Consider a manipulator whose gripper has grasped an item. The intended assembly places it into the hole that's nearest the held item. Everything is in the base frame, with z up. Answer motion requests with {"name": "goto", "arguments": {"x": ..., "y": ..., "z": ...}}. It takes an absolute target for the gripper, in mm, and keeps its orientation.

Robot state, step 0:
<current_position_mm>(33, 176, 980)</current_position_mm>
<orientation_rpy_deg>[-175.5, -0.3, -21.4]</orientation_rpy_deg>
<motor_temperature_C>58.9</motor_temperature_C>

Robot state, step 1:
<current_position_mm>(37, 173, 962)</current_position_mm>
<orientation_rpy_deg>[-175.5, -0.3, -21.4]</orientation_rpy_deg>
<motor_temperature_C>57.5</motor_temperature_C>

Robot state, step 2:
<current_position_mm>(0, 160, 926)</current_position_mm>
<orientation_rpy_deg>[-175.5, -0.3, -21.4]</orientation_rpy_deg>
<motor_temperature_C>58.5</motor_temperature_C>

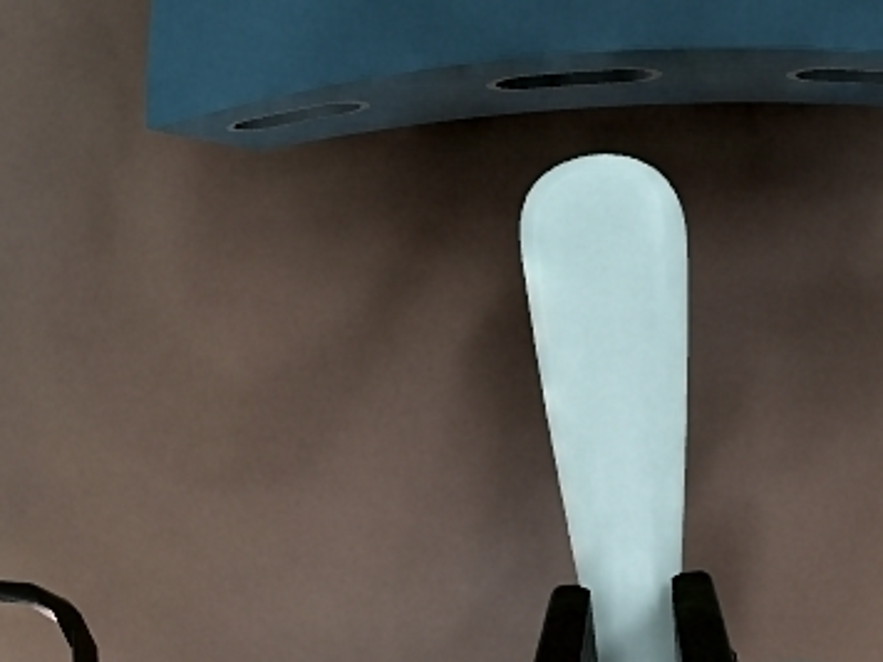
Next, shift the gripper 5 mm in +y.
{"name": "goto", "arguments": {"x": 0, "y": 165, "z": 926}}

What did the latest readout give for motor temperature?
58.5 C
